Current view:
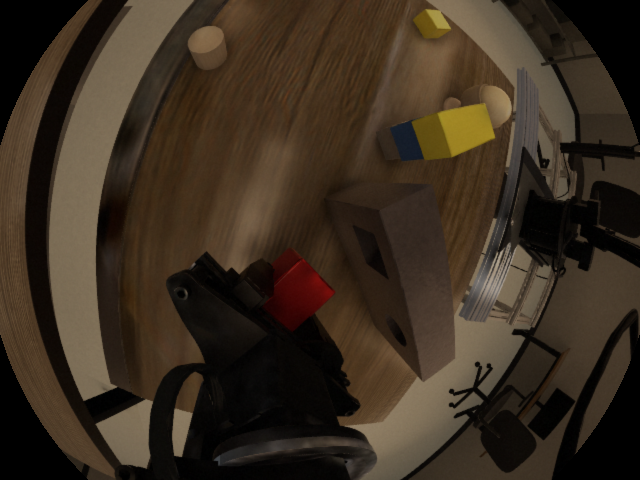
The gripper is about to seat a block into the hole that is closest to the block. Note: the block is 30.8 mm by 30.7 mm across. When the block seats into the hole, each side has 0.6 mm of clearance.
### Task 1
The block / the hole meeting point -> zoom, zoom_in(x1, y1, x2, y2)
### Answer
zoom_in(170, 120, 410, 360)
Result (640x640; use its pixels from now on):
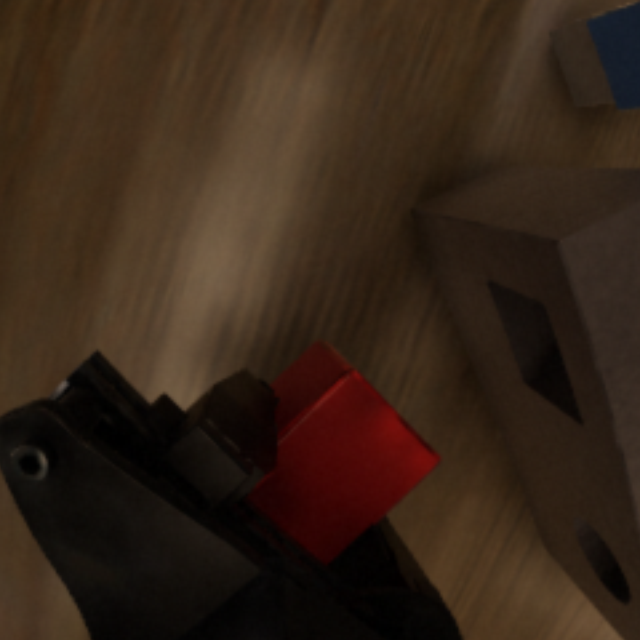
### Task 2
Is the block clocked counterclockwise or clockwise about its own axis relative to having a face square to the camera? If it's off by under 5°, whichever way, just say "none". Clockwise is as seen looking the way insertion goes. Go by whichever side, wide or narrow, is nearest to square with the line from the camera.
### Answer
clockwise
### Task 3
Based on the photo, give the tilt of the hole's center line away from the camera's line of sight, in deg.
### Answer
72°
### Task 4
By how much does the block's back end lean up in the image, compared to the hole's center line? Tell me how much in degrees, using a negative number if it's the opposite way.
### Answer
-17
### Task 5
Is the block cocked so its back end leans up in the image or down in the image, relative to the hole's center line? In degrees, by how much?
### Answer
down, 17°
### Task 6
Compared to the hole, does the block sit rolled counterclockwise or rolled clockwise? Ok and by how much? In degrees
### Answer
0°
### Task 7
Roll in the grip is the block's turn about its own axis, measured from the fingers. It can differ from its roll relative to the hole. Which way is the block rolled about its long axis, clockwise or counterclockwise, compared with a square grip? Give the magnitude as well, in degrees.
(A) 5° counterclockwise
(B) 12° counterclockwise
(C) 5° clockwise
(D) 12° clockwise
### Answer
C
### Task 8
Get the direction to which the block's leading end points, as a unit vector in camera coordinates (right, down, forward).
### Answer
[0.72, -0.68, 0.13]
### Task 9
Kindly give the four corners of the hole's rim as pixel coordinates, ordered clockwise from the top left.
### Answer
[484, 278], [544, 304], [584, 427], [523, 382]
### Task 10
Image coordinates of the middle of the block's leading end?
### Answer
[379, 395]
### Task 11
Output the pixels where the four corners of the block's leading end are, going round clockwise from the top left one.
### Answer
[321, 334], [354, 365], [445, 461], [398, 416]
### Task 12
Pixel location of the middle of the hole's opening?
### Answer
[533, 349]
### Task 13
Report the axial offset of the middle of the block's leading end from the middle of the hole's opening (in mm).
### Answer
37 mm
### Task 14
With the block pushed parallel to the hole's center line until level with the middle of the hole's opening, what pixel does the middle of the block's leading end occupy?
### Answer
[519, 322]
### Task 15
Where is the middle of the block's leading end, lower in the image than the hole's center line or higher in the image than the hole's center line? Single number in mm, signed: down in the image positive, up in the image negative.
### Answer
-7
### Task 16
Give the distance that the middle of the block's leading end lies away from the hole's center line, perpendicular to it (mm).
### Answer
7 mm
